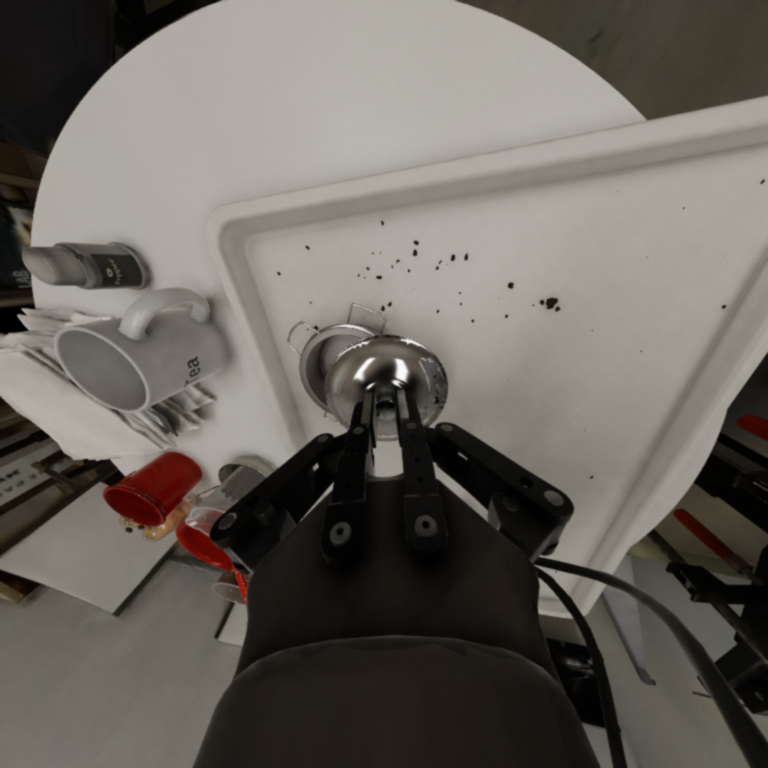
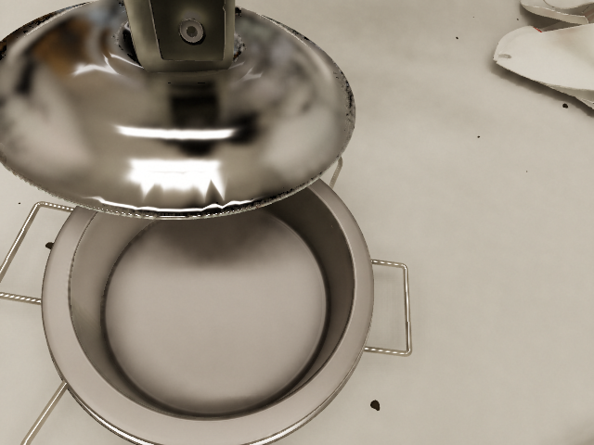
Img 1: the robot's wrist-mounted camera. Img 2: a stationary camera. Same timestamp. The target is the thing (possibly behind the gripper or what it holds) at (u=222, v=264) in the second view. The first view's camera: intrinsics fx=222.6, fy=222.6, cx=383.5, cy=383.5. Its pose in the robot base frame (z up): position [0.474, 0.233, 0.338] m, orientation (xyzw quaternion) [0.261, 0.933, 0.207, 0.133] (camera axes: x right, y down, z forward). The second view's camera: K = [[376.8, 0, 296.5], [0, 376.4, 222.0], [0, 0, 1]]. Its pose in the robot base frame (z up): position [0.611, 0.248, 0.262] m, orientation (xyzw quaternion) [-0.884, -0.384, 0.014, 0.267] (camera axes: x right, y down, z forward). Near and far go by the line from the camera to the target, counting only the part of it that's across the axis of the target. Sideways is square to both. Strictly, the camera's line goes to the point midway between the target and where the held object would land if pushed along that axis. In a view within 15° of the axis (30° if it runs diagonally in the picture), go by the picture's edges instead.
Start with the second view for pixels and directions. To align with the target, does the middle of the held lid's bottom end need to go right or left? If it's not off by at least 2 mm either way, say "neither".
right

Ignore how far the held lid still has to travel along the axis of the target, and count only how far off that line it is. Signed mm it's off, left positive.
7.9 mm

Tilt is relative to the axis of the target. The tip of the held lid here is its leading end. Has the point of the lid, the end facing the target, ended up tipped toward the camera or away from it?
Toward the camera

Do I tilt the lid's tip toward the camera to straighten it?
No.

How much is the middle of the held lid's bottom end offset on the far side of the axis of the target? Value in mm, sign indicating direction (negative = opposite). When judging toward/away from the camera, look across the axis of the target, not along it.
41.0

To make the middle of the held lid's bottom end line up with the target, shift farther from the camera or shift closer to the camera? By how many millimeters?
41.0 mm closer
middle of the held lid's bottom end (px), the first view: (386, 394)
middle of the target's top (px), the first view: (348, 378)
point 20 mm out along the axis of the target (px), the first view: (341, 388)
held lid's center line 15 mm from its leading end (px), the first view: (386, 405)
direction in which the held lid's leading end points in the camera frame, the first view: [0.00, -0.48, 0.88]
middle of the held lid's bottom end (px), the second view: (184, 80)
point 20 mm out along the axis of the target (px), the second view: (223, 235)
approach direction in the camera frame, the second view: [-0.18, 0.48, 0.86]
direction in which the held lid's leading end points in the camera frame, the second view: [-0.17, 0.60, 0.78]
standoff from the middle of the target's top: 34.3 mm
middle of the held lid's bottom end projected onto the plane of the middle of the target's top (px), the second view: (192, 158)
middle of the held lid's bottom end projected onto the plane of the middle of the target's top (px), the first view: (391, 376)
